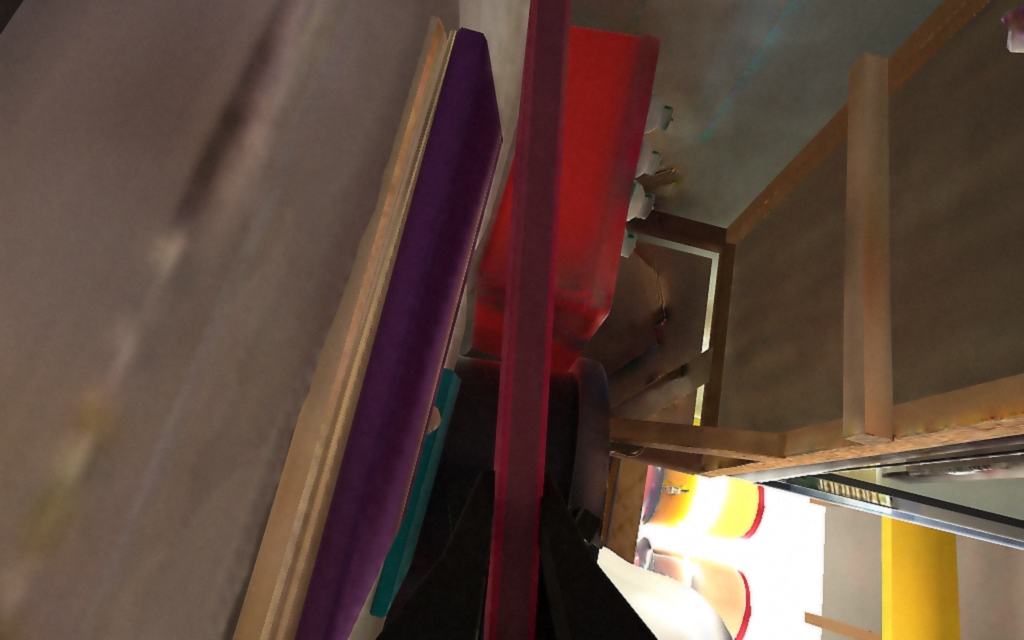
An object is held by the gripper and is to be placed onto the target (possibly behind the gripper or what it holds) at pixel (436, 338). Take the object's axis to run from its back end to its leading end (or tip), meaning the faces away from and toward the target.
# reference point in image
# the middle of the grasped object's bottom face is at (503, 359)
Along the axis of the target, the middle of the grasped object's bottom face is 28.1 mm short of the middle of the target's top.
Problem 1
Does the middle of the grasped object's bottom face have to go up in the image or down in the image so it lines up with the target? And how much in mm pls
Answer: up, 1.2 mm
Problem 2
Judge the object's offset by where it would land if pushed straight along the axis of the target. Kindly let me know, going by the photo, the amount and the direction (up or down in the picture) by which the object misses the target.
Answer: Down, 1.2 mm
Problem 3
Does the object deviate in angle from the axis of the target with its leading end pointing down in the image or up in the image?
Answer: down
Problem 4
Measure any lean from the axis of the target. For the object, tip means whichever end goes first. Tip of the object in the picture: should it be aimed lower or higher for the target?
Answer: higher
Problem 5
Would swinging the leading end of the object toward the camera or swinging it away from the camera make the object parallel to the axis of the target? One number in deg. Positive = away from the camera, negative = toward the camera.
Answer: +0.1
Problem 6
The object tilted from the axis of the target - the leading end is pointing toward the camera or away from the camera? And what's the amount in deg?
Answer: toward, 0.1°
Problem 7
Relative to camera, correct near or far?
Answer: Far
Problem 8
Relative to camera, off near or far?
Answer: Near
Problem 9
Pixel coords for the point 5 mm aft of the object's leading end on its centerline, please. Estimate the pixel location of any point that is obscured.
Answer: (517, 360)
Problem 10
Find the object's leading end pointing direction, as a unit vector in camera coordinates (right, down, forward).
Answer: [-1.00, -0.07, -0.02]
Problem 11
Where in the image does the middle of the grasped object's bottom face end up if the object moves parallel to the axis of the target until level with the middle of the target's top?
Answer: (425, 339)
